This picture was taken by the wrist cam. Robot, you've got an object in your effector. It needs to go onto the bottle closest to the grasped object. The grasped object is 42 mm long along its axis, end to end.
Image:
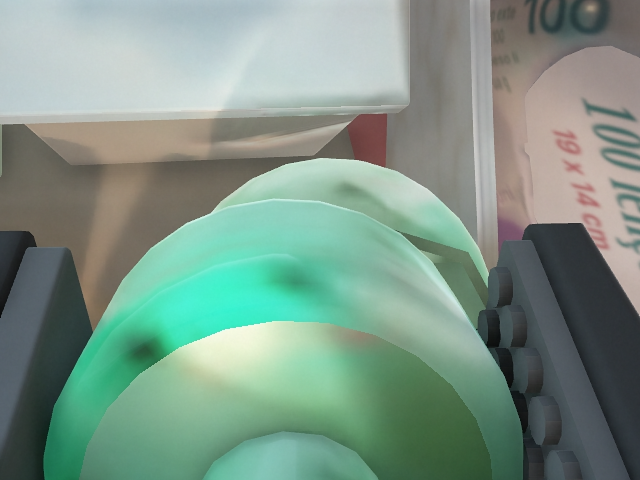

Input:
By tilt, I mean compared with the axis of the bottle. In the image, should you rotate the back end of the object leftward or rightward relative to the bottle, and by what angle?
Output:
Rightward, 6°

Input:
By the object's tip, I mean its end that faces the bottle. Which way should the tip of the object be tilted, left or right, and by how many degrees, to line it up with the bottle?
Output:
Left, 6 degrees

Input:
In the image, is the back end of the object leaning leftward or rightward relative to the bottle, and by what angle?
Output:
Leftward, 6°

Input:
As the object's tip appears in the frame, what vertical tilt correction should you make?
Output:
Tip tilted down

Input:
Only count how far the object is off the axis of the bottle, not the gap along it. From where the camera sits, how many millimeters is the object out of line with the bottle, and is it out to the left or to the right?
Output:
15.2 mm, to the left

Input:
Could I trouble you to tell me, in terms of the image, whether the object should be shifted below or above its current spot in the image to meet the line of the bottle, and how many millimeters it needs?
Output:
Above, 0.7 mm
